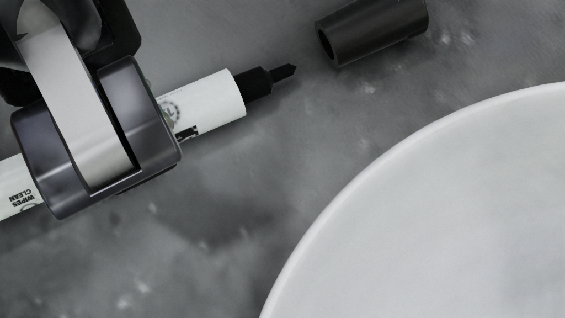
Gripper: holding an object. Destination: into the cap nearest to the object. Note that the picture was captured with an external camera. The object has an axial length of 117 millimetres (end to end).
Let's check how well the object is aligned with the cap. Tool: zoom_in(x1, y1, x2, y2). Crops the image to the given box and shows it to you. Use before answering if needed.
zoom_in(190, 0, 370, 180)
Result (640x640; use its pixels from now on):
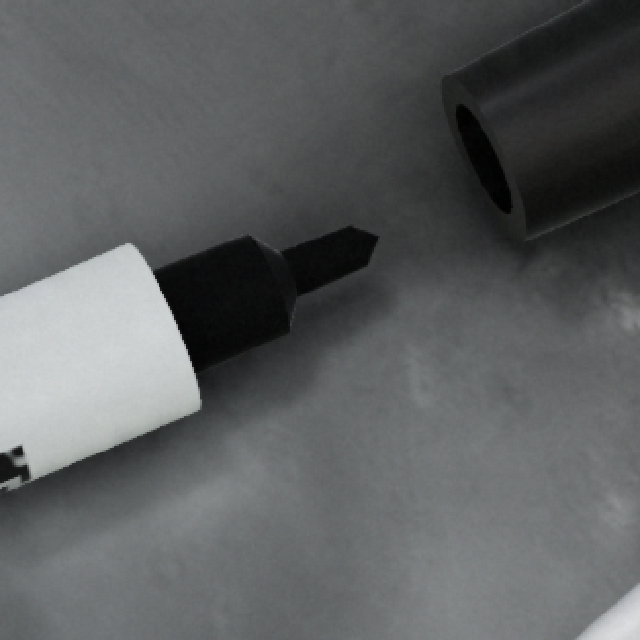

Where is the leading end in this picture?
(379, 236)

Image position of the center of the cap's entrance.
(483, 159)

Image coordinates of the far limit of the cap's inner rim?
(471, 165)

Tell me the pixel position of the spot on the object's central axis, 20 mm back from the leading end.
(173, 323)

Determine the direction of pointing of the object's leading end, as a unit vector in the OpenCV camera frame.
[0.90, -0.39, 0.17]

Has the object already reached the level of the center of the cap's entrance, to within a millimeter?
no

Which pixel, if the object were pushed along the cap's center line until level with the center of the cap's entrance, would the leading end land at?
(486, 185)

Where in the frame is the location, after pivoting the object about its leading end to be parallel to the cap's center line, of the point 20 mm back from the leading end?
(176, 333)

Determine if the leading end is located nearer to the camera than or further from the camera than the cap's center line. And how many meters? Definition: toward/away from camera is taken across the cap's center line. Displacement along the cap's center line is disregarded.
further, 0.003 m

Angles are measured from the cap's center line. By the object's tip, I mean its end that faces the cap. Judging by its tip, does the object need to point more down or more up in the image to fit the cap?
up

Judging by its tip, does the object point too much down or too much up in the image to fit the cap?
down
